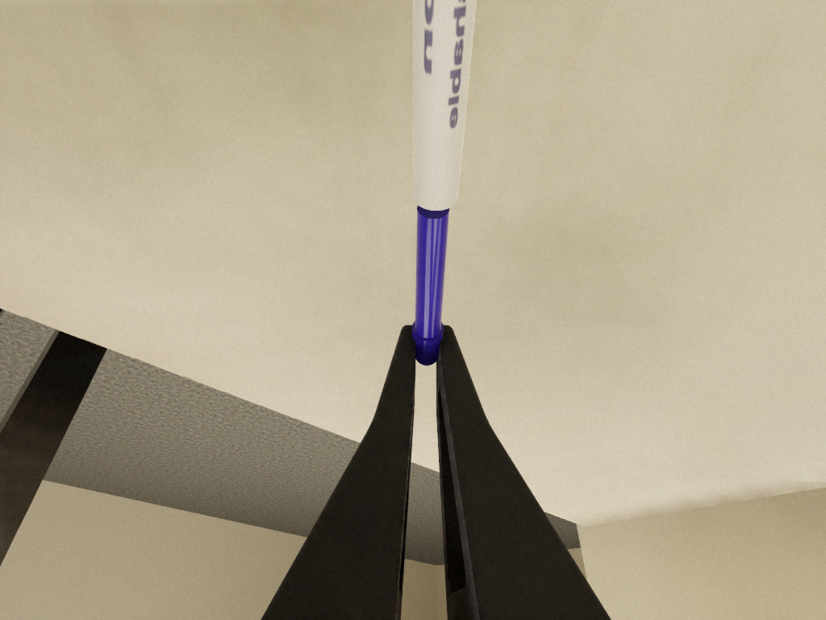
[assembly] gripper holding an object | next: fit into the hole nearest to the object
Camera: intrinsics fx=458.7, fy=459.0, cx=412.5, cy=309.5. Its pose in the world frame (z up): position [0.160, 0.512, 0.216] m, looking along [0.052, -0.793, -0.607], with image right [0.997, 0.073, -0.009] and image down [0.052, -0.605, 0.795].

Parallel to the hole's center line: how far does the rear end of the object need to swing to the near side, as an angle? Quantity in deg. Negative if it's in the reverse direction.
-1
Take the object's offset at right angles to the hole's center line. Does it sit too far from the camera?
No.
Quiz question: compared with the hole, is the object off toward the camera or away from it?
Toward it
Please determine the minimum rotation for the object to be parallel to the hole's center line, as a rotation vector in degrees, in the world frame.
[1, 0, 0]
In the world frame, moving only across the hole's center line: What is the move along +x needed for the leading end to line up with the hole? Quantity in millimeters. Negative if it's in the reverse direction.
0.4
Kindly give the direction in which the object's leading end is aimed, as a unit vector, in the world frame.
[-0.07, 1.00, -0.03]
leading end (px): [433, 208]
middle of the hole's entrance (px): [435, 195]
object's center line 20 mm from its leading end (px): [429, 282]
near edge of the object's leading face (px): [432, 218]
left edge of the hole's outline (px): [416, 195]
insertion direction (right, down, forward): [0.00, -0.61, -0.79]
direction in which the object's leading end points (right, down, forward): [0.00, -0.63, -0.77]
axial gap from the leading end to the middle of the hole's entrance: 2.3 mm
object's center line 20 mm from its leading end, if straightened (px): [430, 280]
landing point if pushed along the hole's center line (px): [433, 198]
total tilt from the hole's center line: 2°
